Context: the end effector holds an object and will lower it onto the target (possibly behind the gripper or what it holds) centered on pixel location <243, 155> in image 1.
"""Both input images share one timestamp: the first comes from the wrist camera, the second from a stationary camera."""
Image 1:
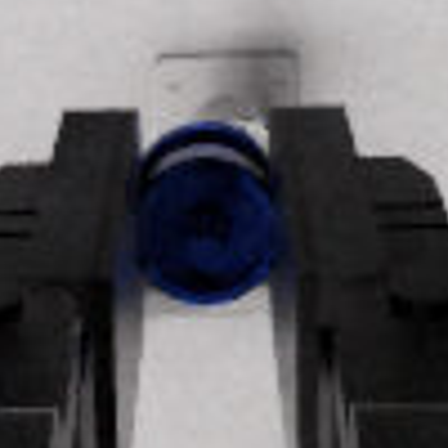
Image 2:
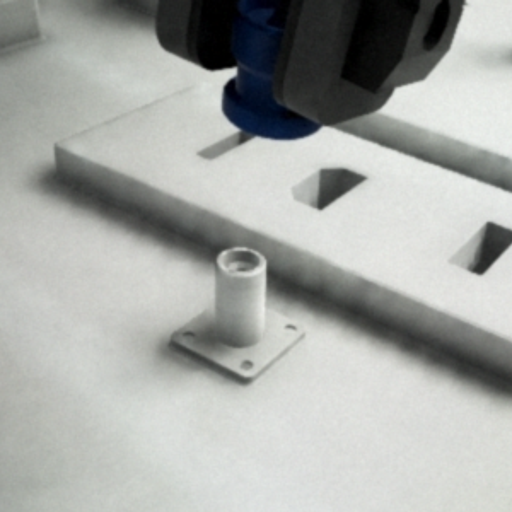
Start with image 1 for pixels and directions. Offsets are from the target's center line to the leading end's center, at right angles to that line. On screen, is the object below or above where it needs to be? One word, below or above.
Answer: above
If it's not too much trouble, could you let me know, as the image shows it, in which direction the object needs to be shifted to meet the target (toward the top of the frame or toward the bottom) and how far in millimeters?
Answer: Toward the bottom of the frame, 2 mm
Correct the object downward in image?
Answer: Yes
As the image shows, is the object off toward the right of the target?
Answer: No
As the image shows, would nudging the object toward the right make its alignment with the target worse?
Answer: No
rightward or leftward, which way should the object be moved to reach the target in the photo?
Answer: rightward
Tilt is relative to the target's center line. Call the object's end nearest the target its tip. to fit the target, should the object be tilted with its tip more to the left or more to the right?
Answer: left
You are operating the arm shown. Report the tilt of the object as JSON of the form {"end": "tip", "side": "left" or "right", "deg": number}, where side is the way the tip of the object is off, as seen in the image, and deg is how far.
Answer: {"end": "tip", "side": "right", "deg": 6}
